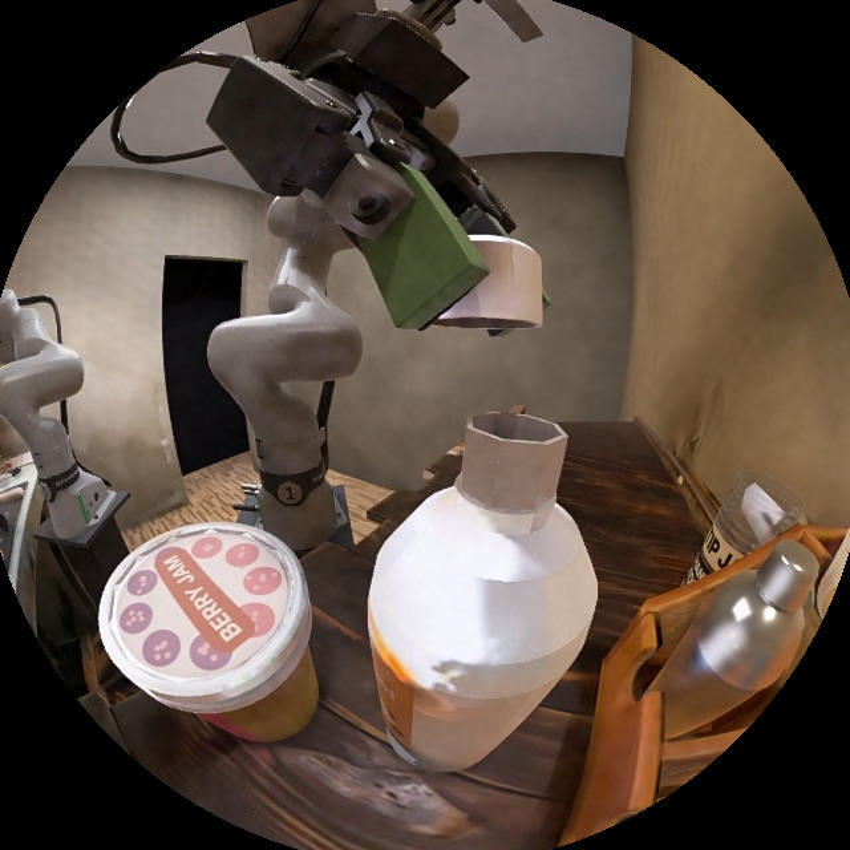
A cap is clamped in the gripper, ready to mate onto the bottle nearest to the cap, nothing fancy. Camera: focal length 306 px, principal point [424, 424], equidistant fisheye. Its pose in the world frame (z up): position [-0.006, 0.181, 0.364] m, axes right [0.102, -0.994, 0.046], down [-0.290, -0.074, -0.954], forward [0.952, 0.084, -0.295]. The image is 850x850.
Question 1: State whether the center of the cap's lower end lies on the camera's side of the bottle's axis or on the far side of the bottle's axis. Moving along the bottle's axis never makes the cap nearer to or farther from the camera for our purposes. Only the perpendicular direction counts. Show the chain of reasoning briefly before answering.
Lower end at [481, 324], bottle at [515, 425]
Gap along the axis ≈ 25.2 mm
Pushed straight on, it lands at [475, 413]
Its miss has a component of 7.8 px away from the camera
Scale that way ≈ 0.95 px/mm
Offset = 7.8 / 0.95 = 8.2 mm
=> Far side
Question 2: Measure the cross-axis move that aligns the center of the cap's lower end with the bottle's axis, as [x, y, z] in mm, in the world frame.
[-9.8, -10.2, 0.0]
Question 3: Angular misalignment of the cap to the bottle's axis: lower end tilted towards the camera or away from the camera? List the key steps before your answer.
If it were straight, the cap would be seen about 92° from end-on
It's seen about 95° from end-on
Its upper end leans 95 - 92 = 3° away from the camera, so its lower end points towards the camera
=> Towards
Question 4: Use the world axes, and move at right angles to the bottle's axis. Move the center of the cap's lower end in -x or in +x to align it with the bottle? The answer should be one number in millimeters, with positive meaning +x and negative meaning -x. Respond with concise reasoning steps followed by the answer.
Move right ≈ 11.5 mm, along [-0.15, -0.99, 0.00]
Move away from the camera ≈ -8.2 mm, along [0.99, -0.15, 0.00]
x: 11.5 × -0.15 + -8.2 × 0.99 = -9.8 mm
=> -9.8
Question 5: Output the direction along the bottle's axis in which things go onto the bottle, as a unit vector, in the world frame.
[0.00, 0.00, -1.00]
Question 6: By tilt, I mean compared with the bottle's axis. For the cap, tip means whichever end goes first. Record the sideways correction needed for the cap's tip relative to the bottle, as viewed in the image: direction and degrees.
Left, 3°
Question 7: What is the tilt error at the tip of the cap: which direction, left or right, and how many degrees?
Right, 3°
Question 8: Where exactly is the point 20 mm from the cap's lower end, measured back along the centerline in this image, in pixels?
[481, 255]
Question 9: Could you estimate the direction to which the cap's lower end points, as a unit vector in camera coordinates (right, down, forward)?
[0.00, 0.97, 0.23]
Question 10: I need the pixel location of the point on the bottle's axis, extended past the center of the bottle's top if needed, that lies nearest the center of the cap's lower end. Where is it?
[526, 327]
